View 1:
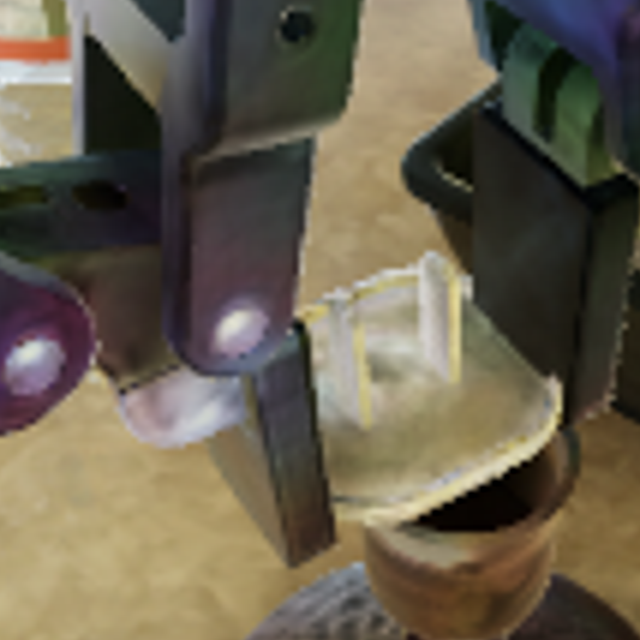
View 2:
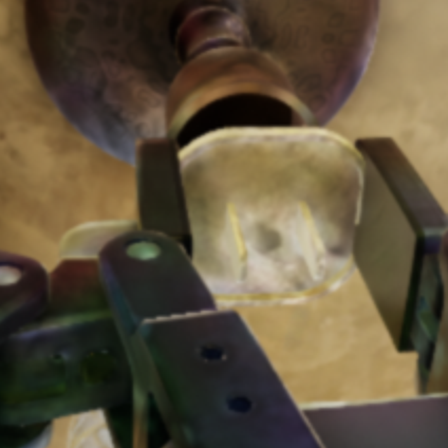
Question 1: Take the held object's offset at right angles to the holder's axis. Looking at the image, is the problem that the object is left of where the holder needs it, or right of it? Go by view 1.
It's left of it.
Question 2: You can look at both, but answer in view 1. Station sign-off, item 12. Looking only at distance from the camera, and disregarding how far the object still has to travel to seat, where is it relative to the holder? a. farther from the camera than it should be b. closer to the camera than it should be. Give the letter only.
a
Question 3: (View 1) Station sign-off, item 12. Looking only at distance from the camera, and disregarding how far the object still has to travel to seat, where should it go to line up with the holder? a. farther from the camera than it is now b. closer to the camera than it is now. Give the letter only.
b
